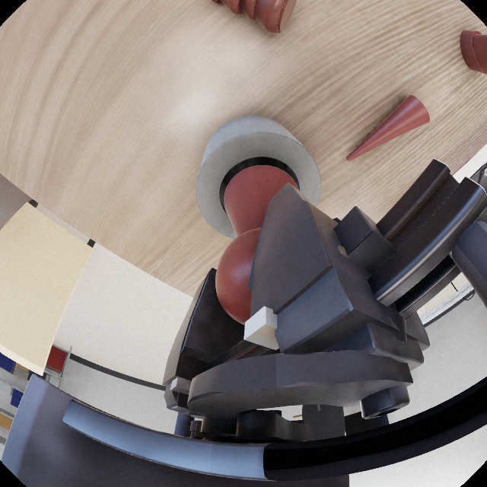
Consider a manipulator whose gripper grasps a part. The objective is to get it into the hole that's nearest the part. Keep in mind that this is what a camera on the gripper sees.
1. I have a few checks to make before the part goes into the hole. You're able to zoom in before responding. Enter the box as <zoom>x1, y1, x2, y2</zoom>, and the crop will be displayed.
<zoom>210, 140, 340, 270</zoom>
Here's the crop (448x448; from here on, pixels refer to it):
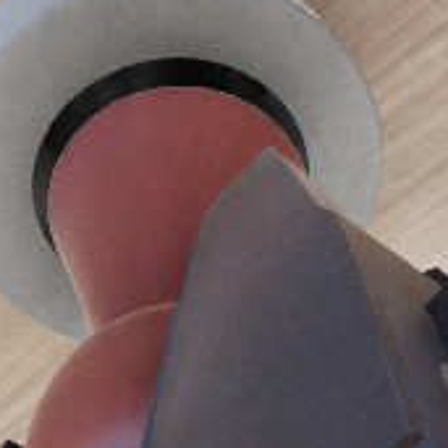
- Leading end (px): [179, 204]
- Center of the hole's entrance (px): [173, 189]
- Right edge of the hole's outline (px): [308, 159]
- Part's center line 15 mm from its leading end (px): [184, 256]
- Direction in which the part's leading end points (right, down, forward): [0.02, -0.63, 0.78]
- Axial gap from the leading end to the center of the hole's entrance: 4 mm
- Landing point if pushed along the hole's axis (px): [175, 190]

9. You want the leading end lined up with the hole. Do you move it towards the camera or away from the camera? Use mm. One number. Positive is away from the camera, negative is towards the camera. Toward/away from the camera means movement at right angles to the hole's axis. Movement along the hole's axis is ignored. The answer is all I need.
0

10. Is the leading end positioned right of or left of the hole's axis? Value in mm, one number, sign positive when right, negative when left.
0

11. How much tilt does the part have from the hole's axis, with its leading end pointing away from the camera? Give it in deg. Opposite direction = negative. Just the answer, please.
4

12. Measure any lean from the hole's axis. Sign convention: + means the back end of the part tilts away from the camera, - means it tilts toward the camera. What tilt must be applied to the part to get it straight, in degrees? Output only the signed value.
+4

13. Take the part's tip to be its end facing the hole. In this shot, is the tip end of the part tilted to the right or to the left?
It's tilted to the right.

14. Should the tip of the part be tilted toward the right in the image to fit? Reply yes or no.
no
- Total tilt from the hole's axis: 5 degrees
